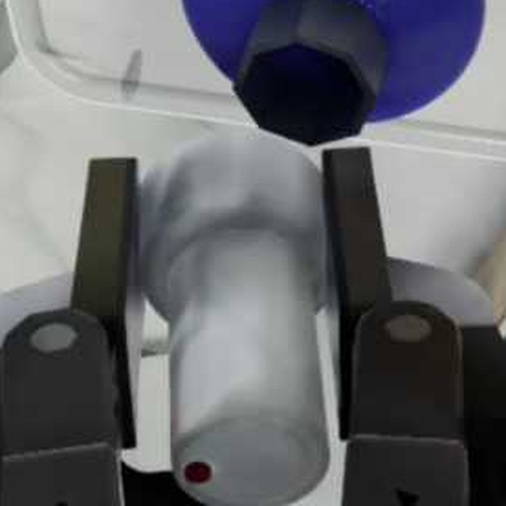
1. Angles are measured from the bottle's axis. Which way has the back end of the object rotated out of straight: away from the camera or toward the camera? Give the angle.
Toward the camera, 10°
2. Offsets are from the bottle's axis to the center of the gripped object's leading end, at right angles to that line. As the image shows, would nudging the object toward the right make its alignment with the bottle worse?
No
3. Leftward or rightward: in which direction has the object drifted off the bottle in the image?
Leftward
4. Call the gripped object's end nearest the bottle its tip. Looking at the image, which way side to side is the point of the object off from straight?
Left
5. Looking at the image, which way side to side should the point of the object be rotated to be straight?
Right
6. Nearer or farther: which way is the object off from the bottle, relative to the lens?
Farther
